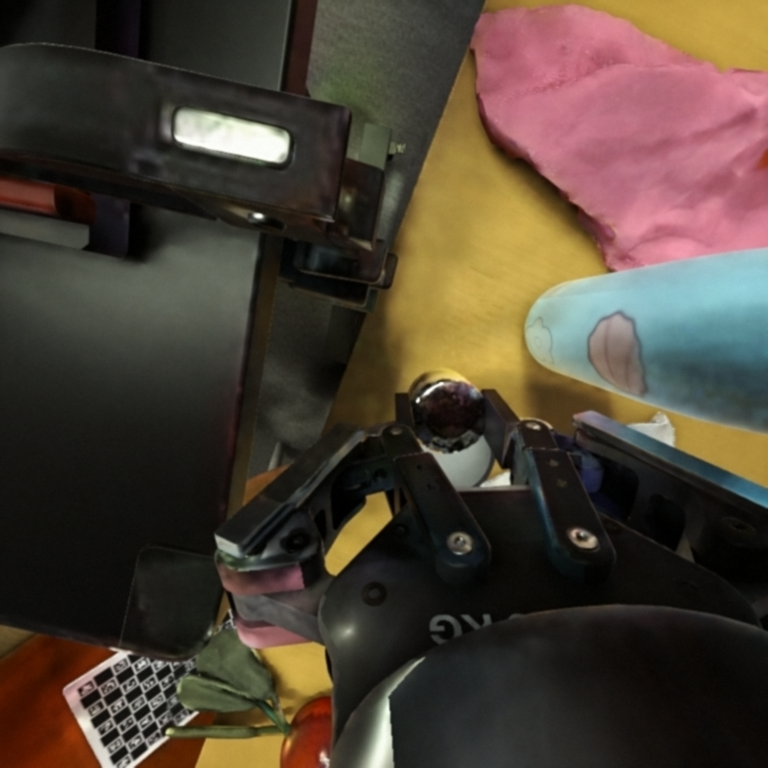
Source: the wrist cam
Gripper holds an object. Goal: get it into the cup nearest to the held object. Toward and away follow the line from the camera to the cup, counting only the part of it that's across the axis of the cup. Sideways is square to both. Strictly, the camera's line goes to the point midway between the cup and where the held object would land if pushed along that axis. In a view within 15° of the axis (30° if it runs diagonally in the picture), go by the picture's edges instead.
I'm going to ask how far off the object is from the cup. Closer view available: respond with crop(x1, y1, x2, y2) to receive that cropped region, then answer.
crop(220, 220, 580, 580)
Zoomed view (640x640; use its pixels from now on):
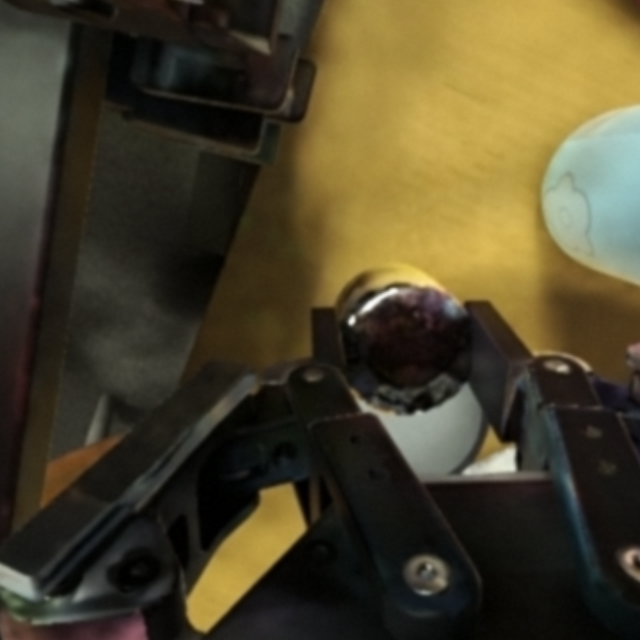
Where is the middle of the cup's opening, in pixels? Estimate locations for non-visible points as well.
(403, 416)
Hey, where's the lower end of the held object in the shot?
(391, 322)
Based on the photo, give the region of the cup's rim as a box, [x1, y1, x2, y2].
[326, 343, 481, 485]
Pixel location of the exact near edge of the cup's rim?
(374, 348)
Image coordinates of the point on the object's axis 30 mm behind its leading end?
(406, 351)
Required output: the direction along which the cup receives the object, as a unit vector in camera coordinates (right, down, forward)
[0.03, -0.20, 0.98]
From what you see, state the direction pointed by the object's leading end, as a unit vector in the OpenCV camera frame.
[0.03, -0.21, 0.98]
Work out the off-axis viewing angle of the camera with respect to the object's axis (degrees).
17°
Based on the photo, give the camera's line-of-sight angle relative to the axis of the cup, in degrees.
25°
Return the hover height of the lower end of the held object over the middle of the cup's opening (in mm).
7.2 mm
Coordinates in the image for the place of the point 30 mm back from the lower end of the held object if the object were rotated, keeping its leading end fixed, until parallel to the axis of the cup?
(405, 351)
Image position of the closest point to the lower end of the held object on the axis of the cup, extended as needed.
(406, 425)
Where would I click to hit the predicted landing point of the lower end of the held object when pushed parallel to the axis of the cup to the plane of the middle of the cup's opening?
(388, 317)
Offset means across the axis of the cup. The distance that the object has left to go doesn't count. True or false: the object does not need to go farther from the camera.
False
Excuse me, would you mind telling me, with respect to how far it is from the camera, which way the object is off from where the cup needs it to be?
Too near the camera
